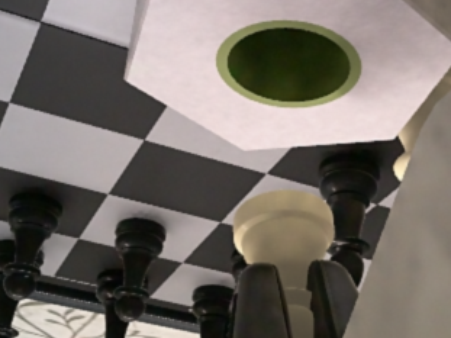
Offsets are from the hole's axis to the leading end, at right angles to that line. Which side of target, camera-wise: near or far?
Far.
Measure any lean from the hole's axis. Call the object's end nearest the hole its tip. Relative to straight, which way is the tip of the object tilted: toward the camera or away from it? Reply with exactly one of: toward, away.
away
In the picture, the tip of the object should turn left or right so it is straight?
right
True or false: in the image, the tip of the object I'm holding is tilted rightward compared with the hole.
False
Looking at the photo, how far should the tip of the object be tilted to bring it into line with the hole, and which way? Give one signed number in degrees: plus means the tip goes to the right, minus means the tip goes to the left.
6.1°
